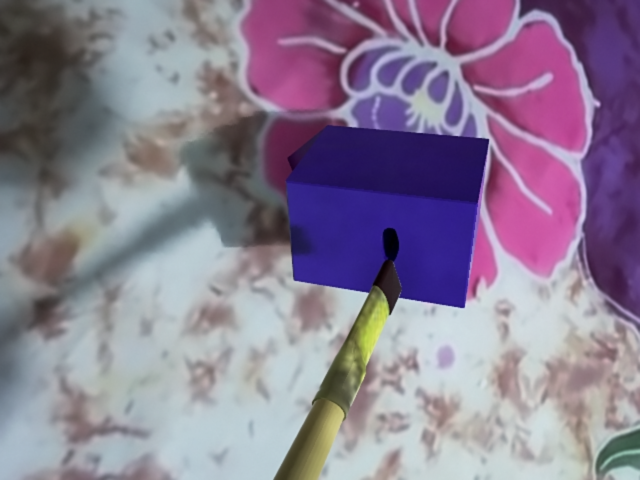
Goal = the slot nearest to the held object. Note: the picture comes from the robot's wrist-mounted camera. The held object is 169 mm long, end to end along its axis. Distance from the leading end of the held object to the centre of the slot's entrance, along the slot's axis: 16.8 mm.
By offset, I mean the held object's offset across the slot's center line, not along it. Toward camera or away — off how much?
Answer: 4 mm toward the camera.
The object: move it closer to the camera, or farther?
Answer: Farther
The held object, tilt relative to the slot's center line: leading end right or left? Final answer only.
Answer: right
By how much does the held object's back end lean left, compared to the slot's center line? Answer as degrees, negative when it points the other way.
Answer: 4
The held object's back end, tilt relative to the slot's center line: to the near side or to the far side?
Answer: far side
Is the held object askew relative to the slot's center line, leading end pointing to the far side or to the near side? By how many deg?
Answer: 7 deg to the near side
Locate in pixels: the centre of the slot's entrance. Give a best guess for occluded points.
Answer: (389, 245)
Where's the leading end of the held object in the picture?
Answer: (393, 274)
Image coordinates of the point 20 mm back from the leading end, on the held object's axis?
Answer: (365, 332)
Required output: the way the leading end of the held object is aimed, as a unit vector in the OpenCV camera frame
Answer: [0.39, -0.60, 0.70]
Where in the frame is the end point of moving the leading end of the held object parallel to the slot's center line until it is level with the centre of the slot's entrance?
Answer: (406, 237)
